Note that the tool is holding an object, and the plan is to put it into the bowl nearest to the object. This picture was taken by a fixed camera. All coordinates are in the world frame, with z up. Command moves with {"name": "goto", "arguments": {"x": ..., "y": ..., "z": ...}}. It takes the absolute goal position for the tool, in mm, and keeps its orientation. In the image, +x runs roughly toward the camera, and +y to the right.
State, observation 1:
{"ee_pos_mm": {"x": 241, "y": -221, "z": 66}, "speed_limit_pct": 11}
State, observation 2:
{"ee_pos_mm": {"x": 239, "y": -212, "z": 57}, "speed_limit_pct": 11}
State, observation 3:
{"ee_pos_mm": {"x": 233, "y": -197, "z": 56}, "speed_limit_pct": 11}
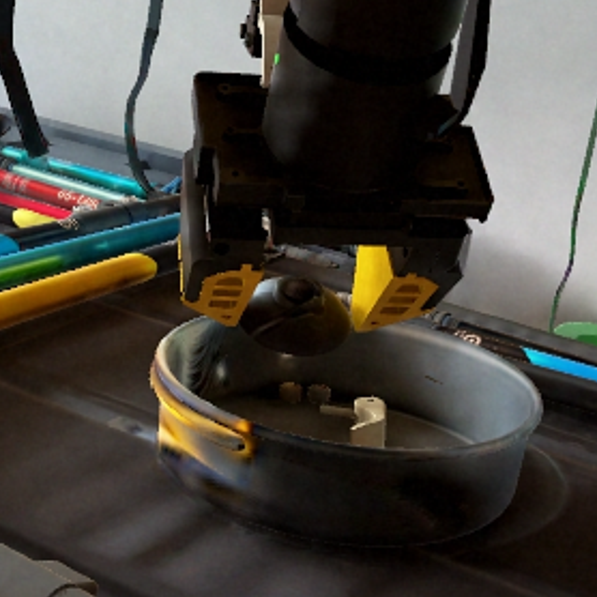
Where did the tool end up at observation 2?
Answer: {"x": 239, "y": -212, "z": 57}

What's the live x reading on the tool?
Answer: 233 mm

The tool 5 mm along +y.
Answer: {"name": "goto", "arguments": {"x": 233, "y": -192, "z": 56}}
